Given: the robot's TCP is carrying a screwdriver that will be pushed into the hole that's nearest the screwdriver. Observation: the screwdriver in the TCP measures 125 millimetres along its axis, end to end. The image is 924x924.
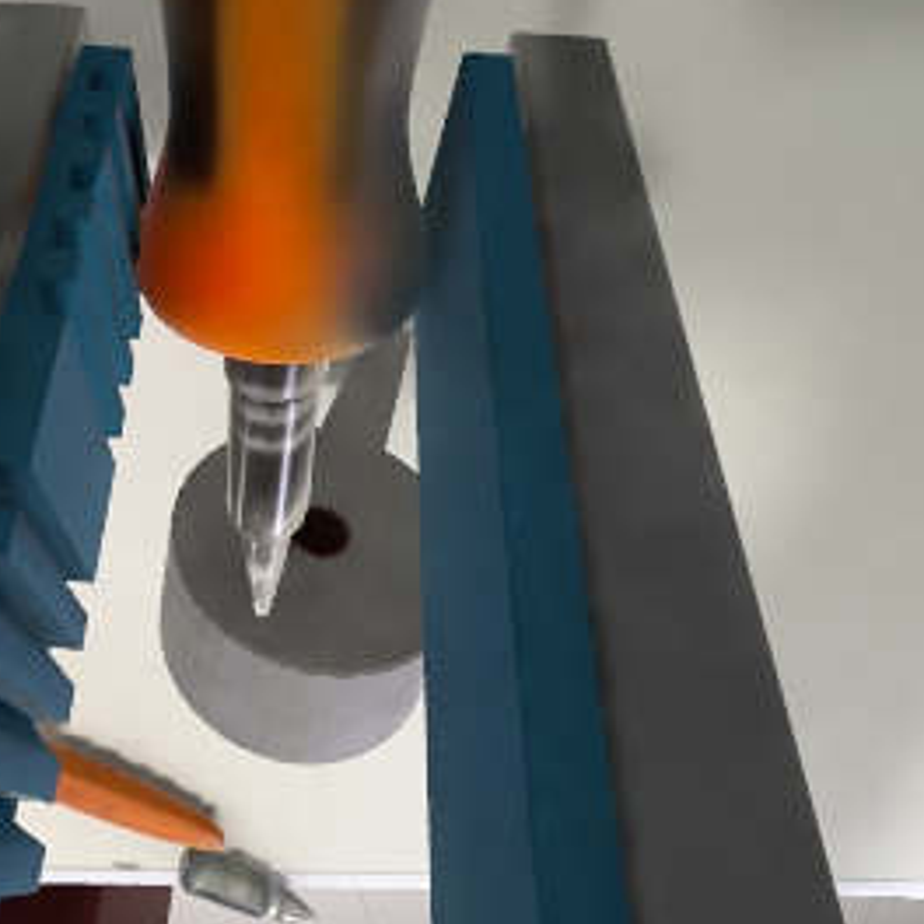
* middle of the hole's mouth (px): (319, 531)
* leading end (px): (262, 609)
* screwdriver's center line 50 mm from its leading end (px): (282, 221)
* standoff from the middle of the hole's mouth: 5.6 mm
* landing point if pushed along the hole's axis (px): (255, 638)
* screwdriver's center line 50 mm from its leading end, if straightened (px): (353, 224)

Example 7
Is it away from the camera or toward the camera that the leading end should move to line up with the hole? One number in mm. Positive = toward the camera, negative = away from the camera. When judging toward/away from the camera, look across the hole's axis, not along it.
-17.3

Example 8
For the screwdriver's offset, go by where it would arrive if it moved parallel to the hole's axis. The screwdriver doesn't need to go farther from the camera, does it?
Yes, it does.

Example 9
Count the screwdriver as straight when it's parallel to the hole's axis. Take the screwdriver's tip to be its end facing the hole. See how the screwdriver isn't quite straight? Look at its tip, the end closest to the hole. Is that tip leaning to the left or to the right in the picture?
Right

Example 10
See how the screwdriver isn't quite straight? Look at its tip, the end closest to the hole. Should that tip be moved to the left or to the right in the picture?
Left

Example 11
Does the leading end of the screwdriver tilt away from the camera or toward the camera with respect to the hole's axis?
away

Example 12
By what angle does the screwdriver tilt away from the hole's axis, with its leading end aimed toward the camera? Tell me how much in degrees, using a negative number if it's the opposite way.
-2.0
